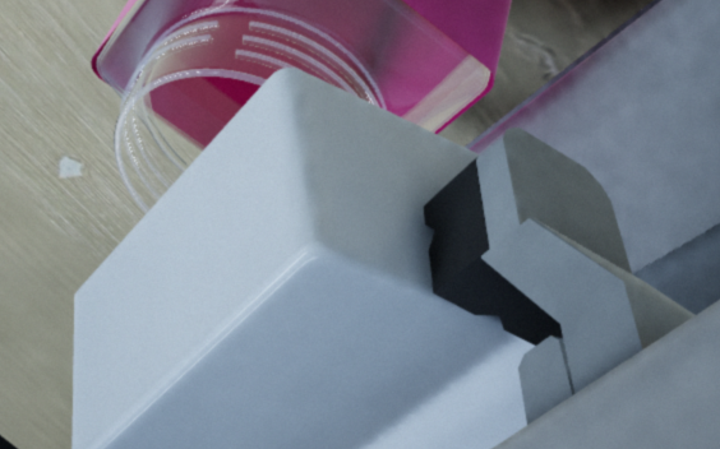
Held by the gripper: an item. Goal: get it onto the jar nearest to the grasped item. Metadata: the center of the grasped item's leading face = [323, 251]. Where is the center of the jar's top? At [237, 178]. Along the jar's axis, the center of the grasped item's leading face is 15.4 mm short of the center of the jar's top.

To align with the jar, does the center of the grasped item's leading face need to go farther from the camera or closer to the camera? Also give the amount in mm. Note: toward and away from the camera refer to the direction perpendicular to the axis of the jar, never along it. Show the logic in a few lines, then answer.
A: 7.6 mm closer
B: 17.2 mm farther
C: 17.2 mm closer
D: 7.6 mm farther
Leading end at [323, 251], jar at [237, 178]
Gap along the axis ≈ 15.4 mm
Pushed straight on, it lands at [345, 183]
Its miss has a component of 33.7 px closer to the camera
Scale that way ≈ 4.43 px/mm
Offset = 33.7 / 4.43 = 7.6 mm
Answer: D
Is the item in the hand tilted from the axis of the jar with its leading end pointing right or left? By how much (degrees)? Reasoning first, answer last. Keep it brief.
Leading end at [323, 251]
20 mm back along its center line: [342, 363]
If it were straight, that would be at [289, 352]
The difference has a component of 54.1 px right
At about 7.26 px/mm, that's 54.1 / 7.26 = 7.5 mm
Its rear end leans asin(7.5 / 20) = 22° that way, so its leading end points left
Answer: 22° left
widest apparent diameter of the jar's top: 267 px
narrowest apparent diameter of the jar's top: 185 px
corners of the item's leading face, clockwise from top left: [282, 59], [584, 202], [351, 385], [68, 298]
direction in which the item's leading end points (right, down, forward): [-0.11, -0.76, 0.64]
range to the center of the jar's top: 18.7 cm
